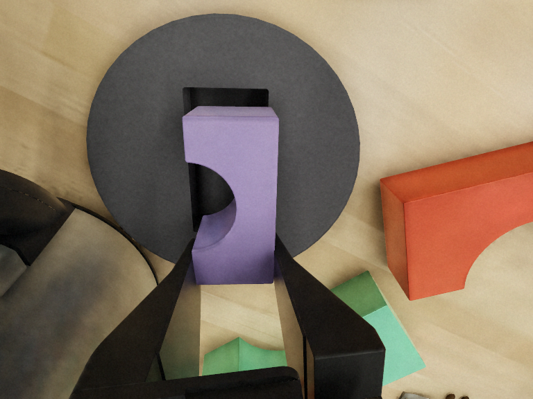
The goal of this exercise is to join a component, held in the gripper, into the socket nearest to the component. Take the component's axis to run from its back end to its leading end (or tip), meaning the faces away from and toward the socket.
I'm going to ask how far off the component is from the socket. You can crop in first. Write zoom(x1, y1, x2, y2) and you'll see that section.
zoom(110, 0, 380, 270)
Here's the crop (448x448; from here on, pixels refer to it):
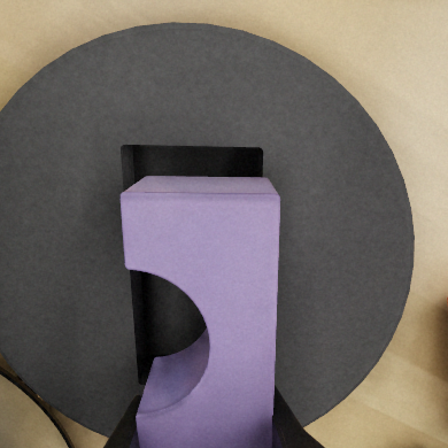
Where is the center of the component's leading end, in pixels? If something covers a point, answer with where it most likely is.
(208, 300)
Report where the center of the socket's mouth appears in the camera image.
(195, 277)
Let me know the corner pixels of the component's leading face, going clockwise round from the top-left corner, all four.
(143, 175), (269, 177), (263, 405), (156, 406)
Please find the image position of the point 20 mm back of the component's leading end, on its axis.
(206, 322)
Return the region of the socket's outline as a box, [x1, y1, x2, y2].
[120, 144, 263, 384]
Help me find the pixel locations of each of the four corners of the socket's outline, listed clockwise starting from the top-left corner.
(120, 144), (263, 147), (255, 384), (138, 384)
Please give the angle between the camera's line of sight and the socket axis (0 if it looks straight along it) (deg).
20°
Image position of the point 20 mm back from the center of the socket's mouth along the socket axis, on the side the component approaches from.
(192, 301)
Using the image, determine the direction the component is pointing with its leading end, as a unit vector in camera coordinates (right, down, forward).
[-0.05, -0.36, 0.93]
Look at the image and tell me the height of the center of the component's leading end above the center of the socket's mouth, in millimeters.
6.3 mm
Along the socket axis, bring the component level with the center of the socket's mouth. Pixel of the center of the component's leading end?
(209, 292)
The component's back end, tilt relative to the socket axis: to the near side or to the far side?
Near side
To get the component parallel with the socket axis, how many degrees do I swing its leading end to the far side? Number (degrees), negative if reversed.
-4
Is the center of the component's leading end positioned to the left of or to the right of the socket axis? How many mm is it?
Right, 4.9 mm
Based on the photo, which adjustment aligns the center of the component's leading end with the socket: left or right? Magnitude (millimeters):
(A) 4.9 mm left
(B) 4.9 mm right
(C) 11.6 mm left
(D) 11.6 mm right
A
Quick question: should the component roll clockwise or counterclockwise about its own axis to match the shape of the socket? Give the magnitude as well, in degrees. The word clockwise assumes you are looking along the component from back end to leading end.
0°
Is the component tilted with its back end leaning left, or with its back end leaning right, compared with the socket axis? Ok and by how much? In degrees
Left, 1°
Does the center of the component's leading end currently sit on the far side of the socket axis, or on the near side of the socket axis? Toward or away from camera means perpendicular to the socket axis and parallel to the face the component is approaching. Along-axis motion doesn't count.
Far side
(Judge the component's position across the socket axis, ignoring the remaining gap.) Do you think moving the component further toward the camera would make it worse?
No
